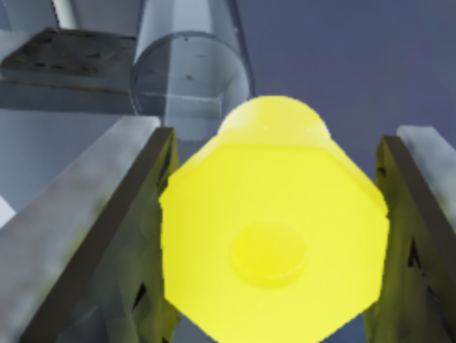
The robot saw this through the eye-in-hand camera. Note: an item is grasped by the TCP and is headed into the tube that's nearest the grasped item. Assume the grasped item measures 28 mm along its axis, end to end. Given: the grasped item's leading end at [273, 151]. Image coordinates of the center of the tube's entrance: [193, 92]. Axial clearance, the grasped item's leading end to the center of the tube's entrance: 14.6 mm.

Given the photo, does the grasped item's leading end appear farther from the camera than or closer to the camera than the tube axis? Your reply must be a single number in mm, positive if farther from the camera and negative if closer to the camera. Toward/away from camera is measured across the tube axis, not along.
3.5
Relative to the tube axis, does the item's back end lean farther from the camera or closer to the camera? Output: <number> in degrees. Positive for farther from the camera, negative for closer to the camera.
-9.4
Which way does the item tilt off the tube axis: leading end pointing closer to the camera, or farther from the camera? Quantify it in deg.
farther, 9.4°
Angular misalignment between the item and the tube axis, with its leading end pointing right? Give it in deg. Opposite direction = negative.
6.6
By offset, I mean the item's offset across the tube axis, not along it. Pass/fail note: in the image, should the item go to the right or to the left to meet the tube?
To the left
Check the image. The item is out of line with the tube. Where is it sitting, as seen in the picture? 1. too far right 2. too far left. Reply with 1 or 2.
1
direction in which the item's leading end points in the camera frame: [0.01, -0.45, 0.89]
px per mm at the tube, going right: 6.6
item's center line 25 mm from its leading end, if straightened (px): [300, 267]
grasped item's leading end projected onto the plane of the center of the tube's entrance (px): [262, 104]
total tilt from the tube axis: 11.4°
